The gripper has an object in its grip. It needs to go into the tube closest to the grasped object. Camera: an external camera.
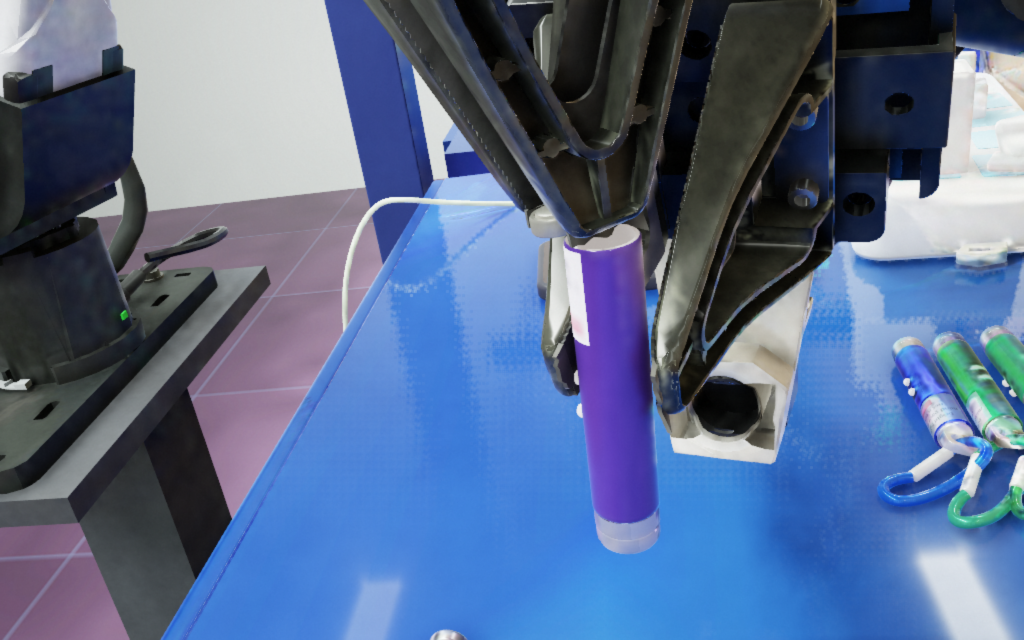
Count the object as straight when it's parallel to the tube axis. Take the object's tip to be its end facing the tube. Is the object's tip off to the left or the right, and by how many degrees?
The right, 4°
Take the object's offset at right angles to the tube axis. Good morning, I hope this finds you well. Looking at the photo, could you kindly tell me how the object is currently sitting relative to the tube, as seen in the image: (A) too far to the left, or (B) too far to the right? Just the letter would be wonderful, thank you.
A
